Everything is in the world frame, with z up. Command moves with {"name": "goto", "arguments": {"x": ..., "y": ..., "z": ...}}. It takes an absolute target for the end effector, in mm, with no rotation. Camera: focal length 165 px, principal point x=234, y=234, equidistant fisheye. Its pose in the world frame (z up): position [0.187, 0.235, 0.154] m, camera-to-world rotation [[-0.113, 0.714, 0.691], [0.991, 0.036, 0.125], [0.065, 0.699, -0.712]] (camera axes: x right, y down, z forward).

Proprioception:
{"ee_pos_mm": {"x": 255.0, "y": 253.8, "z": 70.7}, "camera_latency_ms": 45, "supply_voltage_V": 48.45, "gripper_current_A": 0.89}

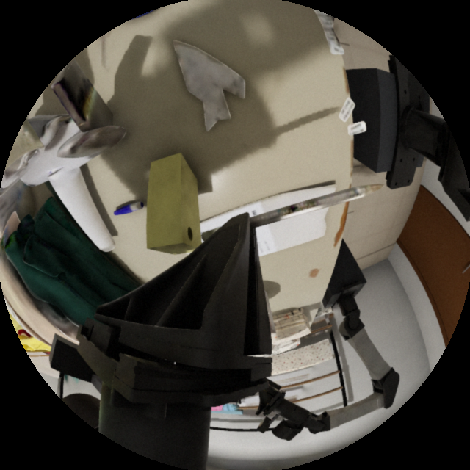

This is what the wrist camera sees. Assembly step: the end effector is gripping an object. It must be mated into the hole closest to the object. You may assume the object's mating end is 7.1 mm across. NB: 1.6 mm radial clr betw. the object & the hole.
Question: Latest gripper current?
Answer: 0.89 A
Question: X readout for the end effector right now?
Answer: 255.0
